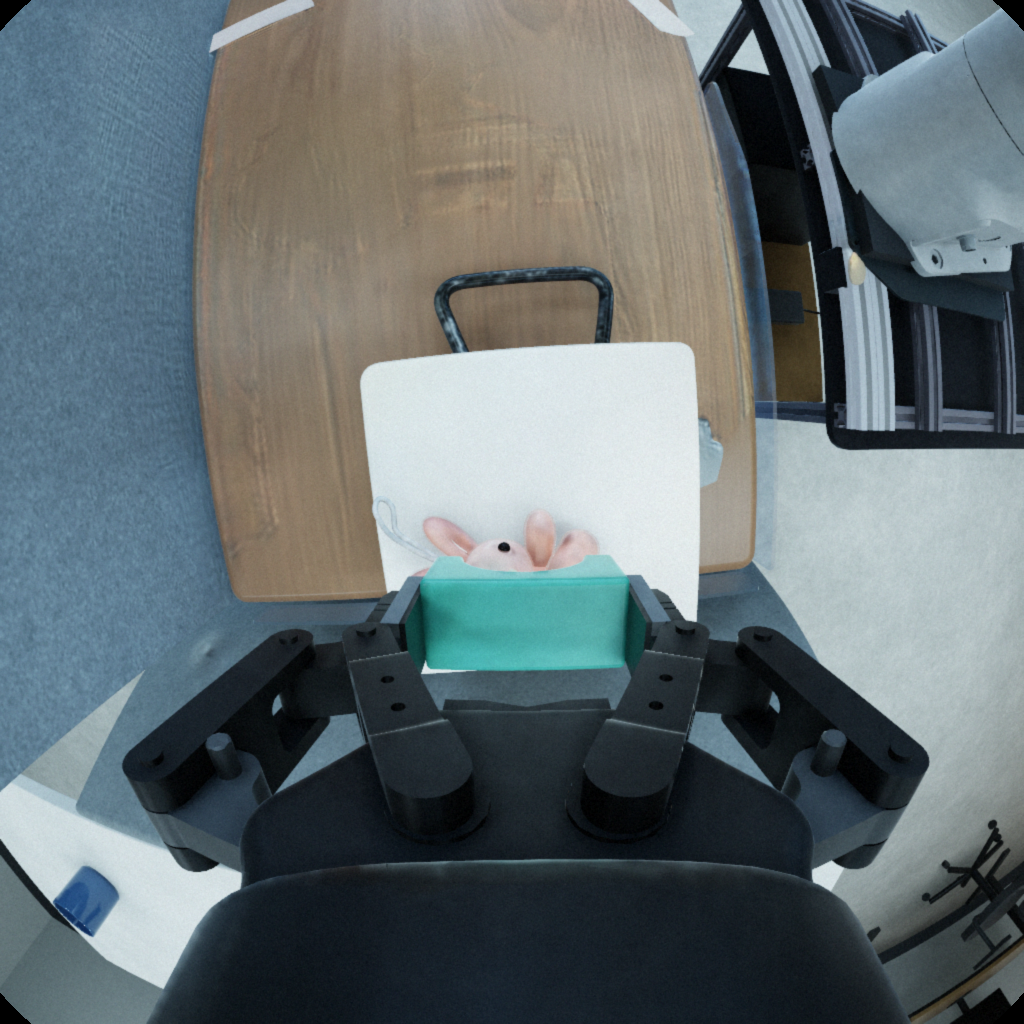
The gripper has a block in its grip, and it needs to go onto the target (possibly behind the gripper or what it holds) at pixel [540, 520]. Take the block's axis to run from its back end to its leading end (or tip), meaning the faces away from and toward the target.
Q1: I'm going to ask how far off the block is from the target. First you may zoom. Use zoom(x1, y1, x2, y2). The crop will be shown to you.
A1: zoom(300, 210, 910, 820)
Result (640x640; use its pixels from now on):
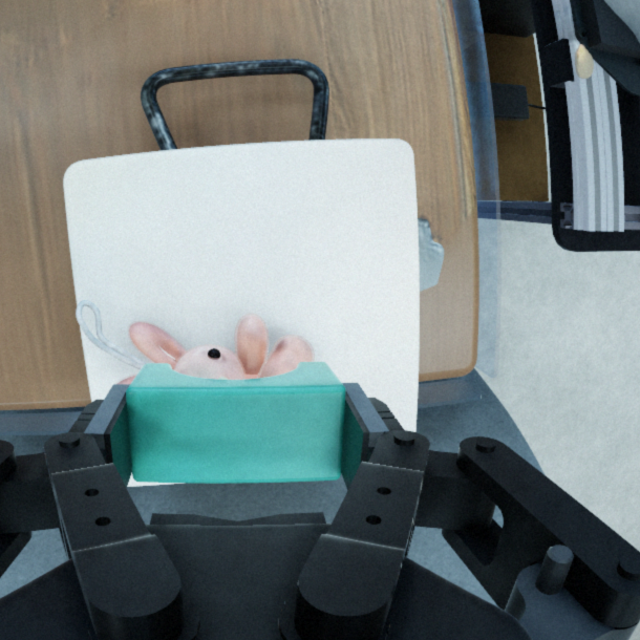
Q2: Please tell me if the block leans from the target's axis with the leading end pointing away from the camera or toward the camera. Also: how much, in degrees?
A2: away, 3 degrees
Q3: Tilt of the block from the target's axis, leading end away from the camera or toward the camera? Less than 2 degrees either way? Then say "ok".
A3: away
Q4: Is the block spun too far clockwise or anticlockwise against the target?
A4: clockwise
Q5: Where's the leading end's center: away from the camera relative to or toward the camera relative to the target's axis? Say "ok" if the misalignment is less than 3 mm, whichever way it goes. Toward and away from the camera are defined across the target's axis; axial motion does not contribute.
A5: away
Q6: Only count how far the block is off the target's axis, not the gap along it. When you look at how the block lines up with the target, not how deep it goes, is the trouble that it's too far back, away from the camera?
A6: Yes
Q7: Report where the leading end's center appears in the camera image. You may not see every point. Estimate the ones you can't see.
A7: [235, 404]
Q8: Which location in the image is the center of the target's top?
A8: [252, 325]
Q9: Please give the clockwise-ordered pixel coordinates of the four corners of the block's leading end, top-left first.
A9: [143, 362], [326, 360], [323, 442], [147, 444]
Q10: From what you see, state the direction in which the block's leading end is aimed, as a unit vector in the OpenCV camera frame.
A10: [0.01, -0.15, 0.99]
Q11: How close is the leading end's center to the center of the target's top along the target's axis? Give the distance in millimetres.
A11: Can't tell exactly from nearly end-on: about 48 to 70 mm. A side view would settle it.
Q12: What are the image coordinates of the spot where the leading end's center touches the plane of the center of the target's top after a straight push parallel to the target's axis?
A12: [234, 358]
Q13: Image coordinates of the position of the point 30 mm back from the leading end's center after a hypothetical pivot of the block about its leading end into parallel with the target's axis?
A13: [236, 445]
